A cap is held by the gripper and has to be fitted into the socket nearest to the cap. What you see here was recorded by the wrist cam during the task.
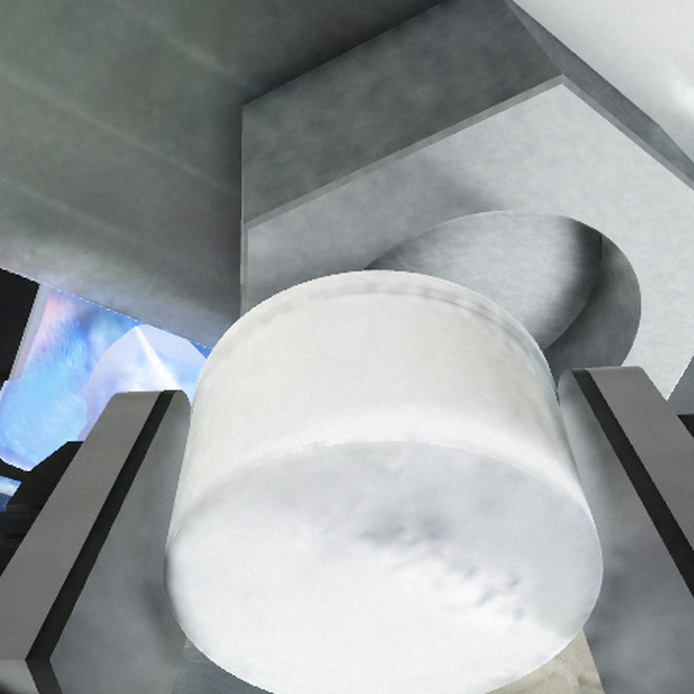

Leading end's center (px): (371, 428)
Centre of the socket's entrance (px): (476, 351)
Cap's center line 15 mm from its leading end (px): (376, 529)
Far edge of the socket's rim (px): (494, 449)
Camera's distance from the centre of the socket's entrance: 9.7 cm
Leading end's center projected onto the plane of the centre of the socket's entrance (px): (357, 344)
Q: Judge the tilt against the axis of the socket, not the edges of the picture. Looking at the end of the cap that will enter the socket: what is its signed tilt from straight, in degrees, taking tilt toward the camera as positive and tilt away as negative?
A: -8°
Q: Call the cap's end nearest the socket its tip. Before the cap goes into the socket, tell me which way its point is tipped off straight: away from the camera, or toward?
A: Away
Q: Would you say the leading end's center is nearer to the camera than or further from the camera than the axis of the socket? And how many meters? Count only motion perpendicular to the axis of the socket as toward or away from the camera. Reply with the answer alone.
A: Nearer, 0.0066 m
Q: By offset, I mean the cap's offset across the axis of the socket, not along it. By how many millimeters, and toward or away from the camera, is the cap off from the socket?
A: 6.6 mm toward the camera.
